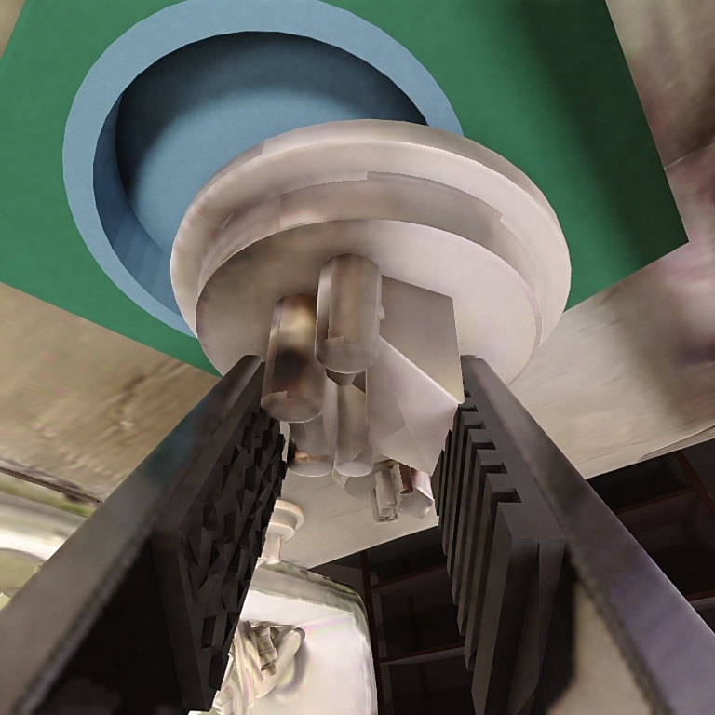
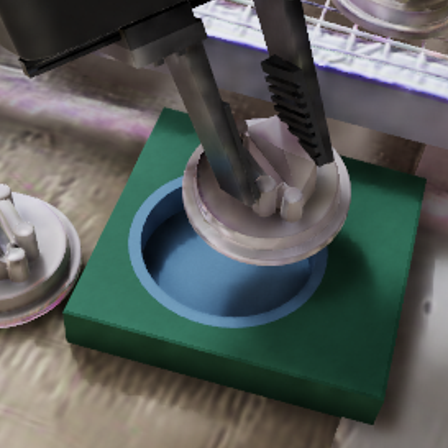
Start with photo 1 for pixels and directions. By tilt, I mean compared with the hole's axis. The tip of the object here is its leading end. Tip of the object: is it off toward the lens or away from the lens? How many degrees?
Toward the lens, 5°
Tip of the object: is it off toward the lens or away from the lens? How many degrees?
Toward the lens, 5°
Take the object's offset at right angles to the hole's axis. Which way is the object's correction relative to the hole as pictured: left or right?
Left
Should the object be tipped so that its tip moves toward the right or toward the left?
Its tip should move toward the left.
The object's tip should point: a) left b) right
a
